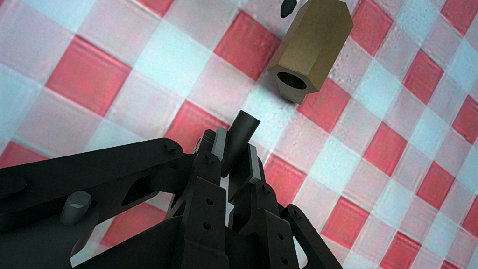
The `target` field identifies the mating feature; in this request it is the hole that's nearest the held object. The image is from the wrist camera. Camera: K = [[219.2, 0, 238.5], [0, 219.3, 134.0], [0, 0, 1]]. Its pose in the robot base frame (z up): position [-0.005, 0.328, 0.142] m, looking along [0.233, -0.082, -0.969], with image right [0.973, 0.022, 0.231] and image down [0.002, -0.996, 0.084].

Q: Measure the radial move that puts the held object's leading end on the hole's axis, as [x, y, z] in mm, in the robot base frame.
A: [10.9, -5.7, 2.7]
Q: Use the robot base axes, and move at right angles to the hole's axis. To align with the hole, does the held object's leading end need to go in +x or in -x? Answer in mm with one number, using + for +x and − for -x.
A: 11
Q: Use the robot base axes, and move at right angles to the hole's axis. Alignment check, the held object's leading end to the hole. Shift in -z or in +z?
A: +z
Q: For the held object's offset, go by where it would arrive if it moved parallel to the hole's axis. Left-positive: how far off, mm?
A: 13 mm
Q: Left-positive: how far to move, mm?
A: -13 mm
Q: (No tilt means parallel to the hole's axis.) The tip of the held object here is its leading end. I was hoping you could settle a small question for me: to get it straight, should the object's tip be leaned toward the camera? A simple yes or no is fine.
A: No
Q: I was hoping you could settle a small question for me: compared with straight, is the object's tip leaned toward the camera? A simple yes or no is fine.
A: Yes
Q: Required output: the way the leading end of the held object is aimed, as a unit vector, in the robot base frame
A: [0.48, 0.87, 0.12]
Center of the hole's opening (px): x=291, y=80
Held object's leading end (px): x=250, y=115
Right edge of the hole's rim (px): x=306, y=88
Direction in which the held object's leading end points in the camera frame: [0.51, -0.86, -0.07]
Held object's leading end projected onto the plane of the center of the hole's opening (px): x=274, y=71
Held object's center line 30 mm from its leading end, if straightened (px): x=228, y=157
